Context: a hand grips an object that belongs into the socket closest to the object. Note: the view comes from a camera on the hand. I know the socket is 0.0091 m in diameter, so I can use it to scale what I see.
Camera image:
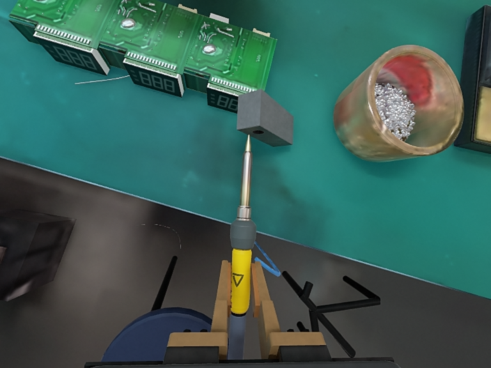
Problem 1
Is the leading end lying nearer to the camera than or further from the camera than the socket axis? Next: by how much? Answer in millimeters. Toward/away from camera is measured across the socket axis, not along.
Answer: Hard to tell from this view: somewhere between 4.0 mm nearer and 7.0 mm further. A closer look or another angle would help.

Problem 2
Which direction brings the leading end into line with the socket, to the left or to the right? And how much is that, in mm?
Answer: Right, 7.2 mm

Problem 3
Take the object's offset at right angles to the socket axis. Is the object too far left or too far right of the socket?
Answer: left

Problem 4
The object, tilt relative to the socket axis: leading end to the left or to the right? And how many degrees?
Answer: Right, 1°
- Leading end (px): (248, 134)
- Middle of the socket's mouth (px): (258, 132)
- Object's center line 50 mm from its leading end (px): (245, 198)
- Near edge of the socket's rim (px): (258, 130)
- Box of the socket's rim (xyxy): [252, 130, 264, 134]
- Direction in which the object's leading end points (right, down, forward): [0.06, -1.00, 0.07]
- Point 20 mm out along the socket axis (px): (257, 157)
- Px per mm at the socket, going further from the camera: 0.4
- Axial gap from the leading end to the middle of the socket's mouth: 1.9 mm
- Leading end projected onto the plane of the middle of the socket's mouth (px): (249, 132)
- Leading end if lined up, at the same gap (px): (258, 134)
